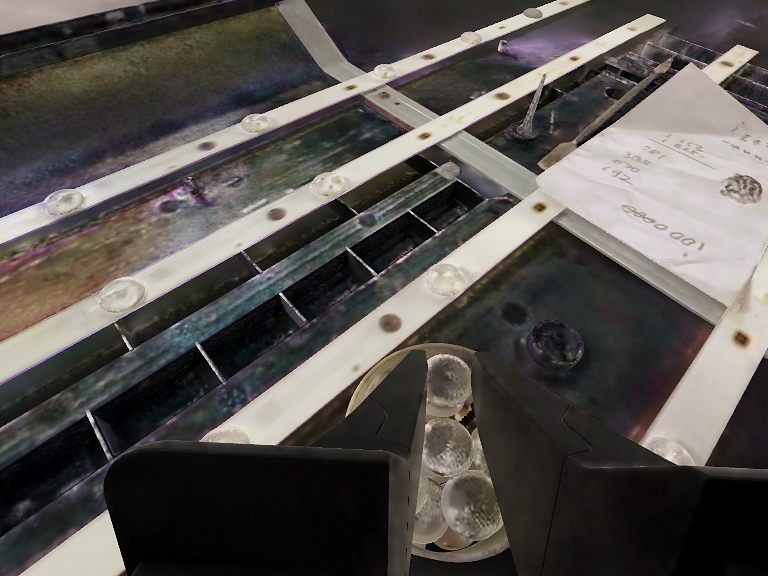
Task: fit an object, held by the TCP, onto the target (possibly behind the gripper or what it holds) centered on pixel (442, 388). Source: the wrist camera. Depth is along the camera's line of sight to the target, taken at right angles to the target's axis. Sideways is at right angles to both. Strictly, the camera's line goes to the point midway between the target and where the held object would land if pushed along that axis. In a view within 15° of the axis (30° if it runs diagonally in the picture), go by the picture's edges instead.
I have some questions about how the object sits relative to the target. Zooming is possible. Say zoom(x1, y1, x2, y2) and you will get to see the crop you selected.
zoom(380, 350, 480, 450)
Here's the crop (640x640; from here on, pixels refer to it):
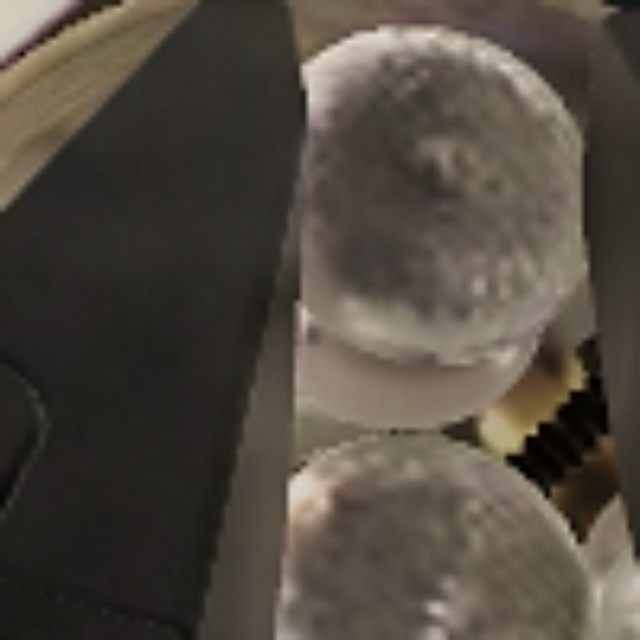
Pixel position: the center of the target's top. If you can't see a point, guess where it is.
[398, 245]
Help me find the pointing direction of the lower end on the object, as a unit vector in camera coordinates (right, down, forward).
[0.01, 0.50, 0.86]
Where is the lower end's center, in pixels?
[421, 196]
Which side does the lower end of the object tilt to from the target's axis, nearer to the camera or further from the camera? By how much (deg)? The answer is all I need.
Further, 6 deg
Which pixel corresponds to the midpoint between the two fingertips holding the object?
[415, 116]
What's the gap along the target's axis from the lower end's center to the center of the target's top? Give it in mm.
6 mm
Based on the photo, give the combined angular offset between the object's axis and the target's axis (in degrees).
6 deg
